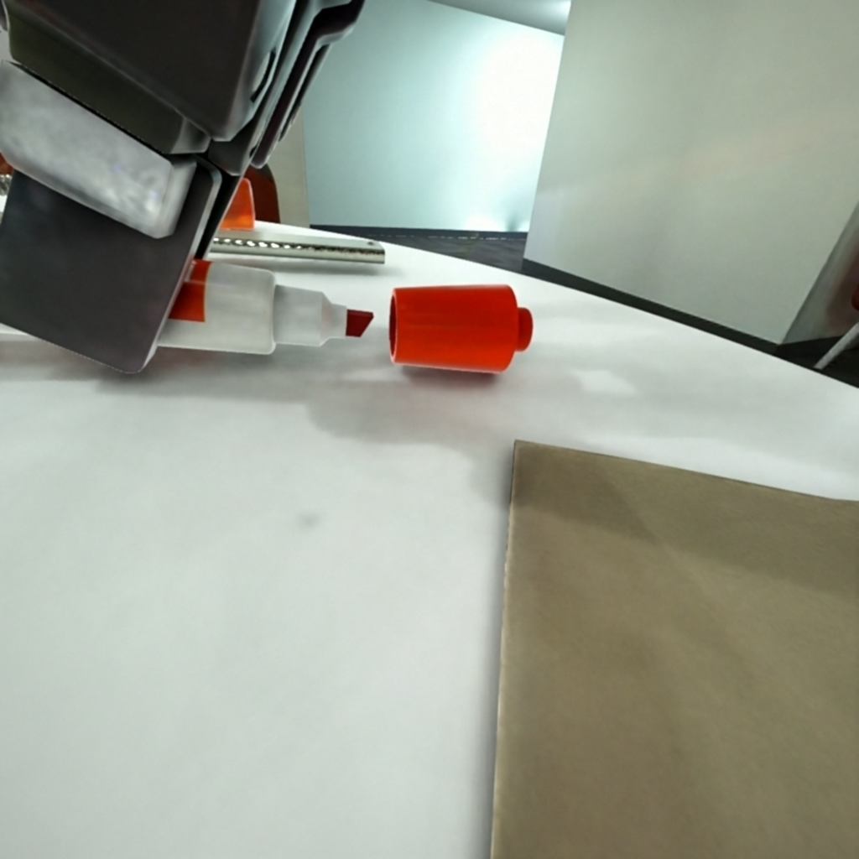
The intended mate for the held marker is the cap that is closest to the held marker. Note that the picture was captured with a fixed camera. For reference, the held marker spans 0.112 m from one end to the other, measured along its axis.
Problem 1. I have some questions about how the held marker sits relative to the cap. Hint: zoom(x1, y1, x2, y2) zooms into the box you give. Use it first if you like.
zoom(170, 230, 410, 470)
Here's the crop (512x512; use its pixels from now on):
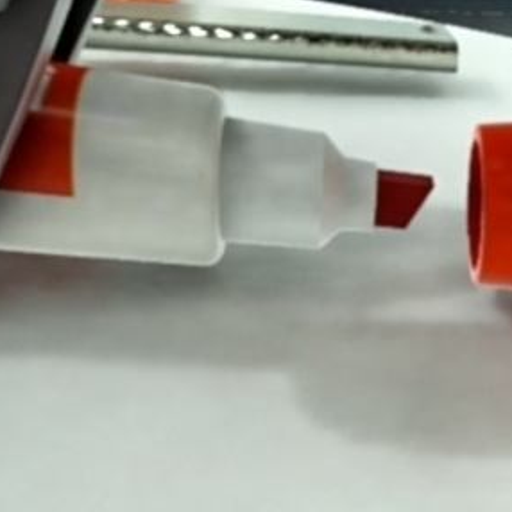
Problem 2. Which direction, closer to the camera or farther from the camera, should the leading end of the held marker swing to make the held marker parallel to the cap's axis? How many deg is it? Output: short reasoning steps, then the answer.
If it were straight, the held marker would be seen about 86° from end-on
It's seen about 83° from end-on
Its back end leans 86 - 83 = 3° closer to the camera, so its leading end points farther from the camera
Final answer: 3 degrees closer
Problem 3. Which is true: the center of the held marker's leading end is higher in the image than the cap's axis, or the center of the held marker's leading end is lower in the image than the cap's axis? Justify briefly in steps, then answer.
Leading end at (432, 195), cap at (474, 205)
Gap along the axis ≈ 3.5 mm
Pushed straight in, it lands at (466, 196)
Its miss has a component of 9.0 px up in the image
Scale that way ≈ 10.55 px/mm
Offset = 9.0 / 10.55 = 0.9 mm
Final answer: Higher
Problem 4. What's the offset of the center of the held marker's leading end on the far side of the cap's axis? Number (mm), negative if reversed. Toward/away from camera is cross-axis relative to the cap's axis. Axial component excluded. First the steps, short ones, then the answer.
Leading end at (432, 195), cap at (474, 205)
Gap along the axis ≈ 3.5 mm
Pushed straight in, it lands at (466, 196)
Its miss has a component of 8.4 px farther from the camera
Scale that way ≈ 1.17 px/mm
Offset = 8.4 / 1.17 = 7.2 mm
Final answer: 7.2
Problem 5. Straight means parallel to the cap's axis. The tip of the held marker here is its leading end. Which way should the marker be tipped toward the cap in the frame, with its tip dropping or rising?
rising
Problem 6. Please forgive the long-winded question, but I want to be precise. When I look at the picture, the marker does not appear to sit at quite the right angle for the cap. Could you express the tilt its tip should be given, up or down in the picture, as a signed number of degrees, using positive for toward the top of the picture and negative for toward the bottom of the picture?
+5°
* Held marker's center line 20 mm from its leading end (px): (221, 170)
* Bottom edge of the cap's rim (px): (474, 270)
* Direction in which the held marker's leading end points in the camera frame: [0.96, 0.05, 0.27]
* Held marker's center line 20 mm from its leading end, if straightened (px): (222, 188)
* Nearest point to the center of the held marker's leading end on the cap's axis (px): (437, 204)
